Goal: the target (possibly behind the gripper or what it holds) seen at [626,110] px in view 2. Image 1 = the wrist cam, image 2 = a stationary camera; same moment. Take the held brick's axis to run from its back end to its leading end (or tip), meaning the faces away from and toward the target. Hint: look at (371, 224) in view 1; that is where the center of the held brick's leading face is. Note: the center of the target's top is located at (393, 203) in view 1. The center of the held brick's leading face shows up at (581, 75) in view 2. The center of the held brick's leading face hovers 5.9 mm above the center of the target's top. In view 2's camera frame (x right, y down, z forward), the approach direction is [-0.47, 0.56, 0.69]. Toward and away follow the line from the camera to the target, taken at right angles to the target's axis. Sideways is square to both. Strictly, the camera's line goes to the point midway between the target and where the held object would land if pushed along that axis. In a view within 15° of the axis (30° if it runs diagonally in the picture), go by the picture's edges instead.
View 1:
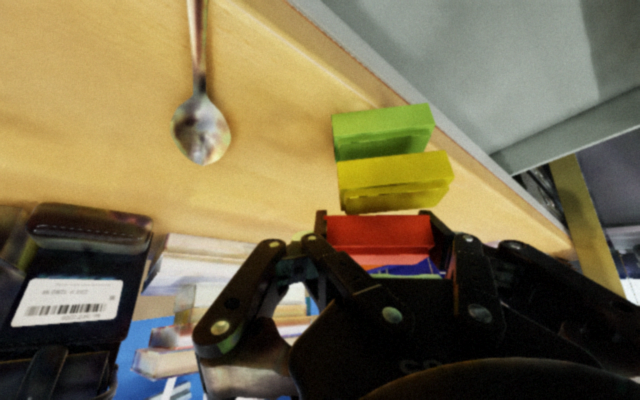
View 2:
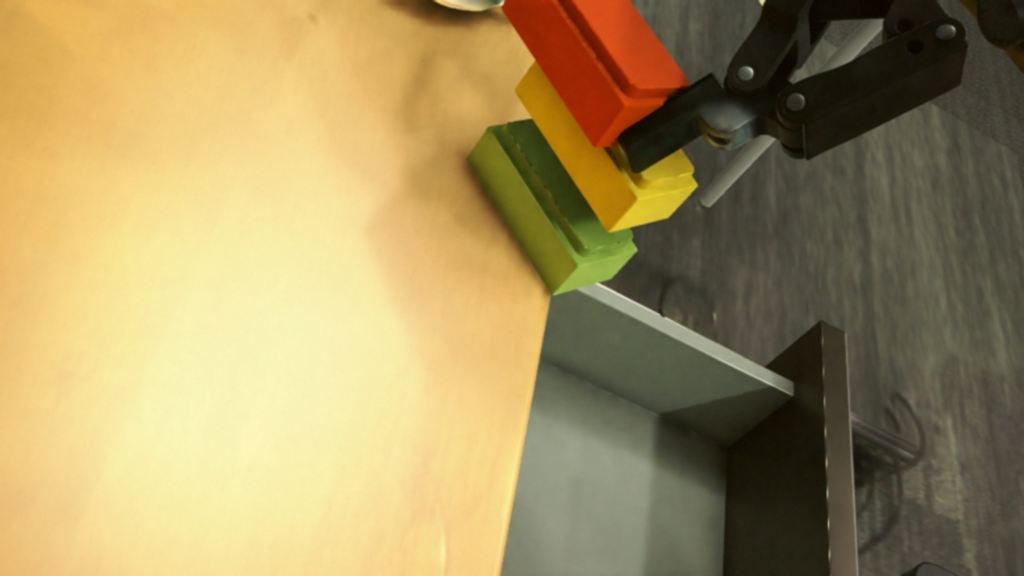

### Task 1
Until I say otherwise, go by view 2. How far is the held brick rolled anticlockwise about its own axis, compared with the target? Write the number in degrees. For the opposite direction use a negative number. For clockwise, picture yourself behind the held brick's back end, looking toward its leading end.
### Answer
-5.0
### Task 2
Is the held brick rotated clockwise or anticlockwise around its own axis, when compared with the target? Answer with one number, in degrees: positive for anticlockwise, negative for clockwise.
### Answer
-5.0
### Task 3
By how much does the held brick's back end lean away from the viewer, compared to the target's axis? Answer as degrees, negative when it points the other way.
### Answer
+2.3
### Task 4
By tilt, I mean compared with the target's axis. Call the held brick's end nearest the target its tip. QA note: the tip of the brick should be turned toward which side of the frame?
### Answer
Left
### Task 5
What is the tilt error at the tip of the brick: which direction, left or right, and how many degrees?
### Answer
Right, 2.8°
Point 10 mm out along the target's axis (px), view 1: (396, 218)
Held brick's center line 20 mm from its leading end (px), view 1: (374, 254)
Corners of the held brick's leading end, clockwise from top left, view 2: (499, 7), (569, 9), (663, 144), (593, 148)
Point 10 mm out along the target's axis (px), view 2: (642, 90)
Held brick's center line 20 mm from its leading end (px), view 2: (611, 30)
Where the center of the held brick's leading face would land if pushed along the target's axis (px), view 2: (572, 87)
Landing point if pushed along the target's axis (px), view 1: (370, 216)
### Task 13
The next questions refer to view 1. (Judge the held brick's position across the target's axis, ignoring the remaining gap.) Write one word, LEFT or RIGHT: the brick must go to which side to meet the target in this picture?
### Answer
RIGHT
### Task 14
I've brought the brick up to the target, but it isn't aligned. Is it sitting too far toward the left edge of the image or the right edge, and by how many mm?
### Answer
The left edge, 15.6 mm
